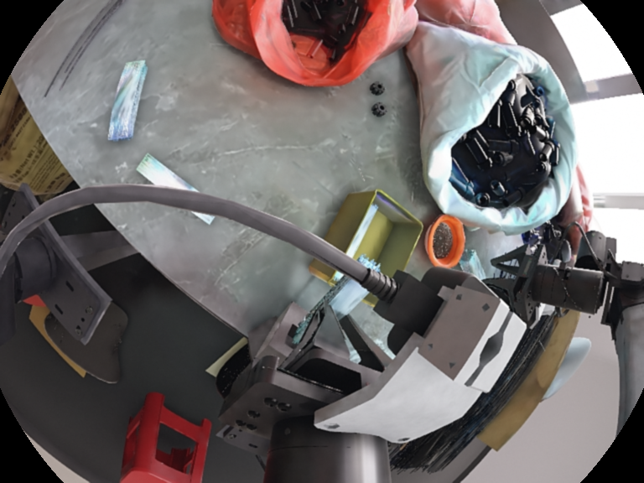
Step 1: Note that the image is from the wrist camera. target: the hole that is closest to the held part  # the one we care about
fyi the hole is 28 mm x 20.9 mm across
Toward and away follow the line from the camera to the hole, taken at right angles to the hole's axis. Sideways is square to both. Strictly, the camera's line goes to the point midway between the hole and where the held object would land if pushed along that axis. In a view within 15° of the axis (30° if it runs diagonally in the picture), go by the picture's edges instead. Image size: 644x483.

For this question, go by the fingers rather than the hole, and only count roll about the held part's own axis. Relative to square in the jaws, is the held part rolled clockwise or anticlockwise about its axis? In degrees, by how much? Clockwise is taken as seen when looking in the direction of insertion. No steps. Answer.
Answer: clockwise, 8°

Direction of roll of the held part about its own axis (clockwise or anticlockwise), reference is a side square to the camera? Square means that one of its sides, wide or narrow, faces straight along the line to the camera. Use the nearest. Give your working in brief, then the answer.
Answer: Across its leading end, its midline runs from [293, 333] to [310, 342]
Square to the camera, that would run from [295, 331] to [309, 344]
So it's rolled about 18° anticlockwise
=> anticlockwise

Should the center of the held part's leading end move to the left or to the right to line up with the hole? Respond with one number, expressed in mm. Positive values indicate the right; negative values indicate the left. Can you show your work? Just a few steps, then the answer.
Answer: Leading end at [302, 338], hole at [297, 338]
Gap along the axis ≈ 3.0 mm
Pushed straight in, it lands at [300, 339]
Its miss has a component of 2.6 px to the right
Scale that way ≈ 1.07 px/mm
Offset = 2.6 / 1.07 = 2.4 mm
=> -2.4

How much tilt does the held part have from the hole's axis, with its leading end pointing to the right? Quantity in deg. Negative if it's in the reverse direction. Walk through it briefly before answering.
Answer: Leading end at [302, 338]
50 mm back along its center line: [333, 306]
If it were straight, that would be at [334, 306]
The difference has a component of 0.9 px to the left
At about 1.23 px/mm, that's 0.9 / 1.23 = 0.7 mm
Its rear end leans asin(0.7 / 50) = 1° that way, so its leading end points to the right
=> 1

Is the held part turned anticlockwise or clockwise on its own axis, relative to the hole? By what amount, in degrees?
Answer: anticlockwise, 2°

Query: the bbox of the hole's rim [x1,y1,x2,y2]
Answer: [283, 323, 310, 355]

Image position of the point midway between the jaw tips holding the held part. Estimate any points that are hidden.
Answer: [331, 311]

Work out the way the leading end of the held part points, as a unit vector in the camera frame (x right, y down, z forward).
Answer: [-0.55, 0.73, 0.41]
